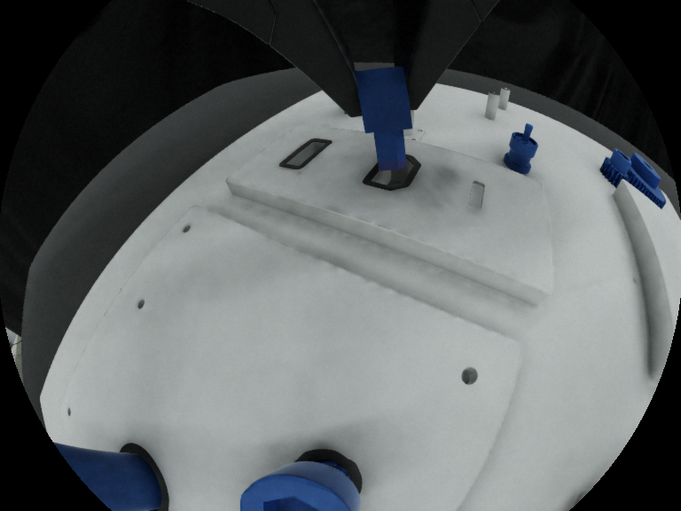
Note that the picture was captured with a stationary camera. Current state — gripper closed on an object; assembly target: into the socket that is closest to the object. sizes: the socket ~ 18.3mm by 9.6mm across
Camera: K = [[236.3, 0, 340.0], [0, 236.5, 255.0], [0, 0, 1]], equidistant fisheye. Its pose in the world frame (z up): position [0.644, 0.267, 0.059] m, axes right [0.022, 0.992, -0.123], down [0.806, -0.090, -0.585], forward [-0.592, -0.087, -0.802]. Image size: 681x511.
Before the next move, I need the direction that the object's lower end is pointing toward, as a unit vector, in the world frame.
[0.31, 0.07, -0.95]

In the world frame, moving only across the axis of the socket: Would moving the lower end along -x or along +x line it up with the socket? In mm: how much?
3.8 mm -x

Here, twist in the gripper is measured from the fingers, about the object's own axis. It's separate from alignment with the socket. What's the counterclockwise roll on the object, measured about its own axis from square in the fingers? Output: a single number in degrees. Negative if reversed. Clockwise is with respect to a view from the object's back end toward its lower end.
-2

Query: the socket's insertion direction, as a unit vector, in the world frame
[0.00, 0.00, -1.00]

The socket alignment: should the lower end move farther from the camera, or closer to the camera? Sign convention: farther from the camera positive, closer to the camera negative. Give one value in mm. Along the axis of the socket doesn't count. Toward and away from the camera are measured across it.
4.1

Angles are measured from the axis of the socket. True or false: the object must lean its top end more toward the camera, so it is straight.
True

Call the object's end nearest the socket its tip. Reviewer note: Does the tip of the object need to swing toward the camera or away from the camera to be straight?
The tip needs to swing 17° away from the camera.

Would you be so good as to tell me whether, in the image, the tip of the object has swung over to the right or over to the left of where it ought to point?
It has swung 7° over to the right.

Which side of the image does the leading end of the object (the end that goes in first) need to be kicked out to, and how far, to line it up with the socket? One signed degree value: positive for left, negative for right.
7°

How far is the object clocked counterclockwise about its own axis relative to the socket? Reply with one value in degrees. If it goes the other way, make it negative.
24
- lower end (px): x=391, y=162
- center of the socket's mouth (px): x=395, y=169
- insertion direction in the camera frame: [0.12, 0.59, 0.80]
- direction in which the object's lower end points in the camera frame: [0.19, 0.80, 0.57]
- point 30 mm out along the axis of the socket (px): x=395, y=80
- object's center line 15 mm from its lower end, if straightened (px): x=391, y=116
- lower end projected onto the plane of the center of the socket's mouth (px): x=391, y=176
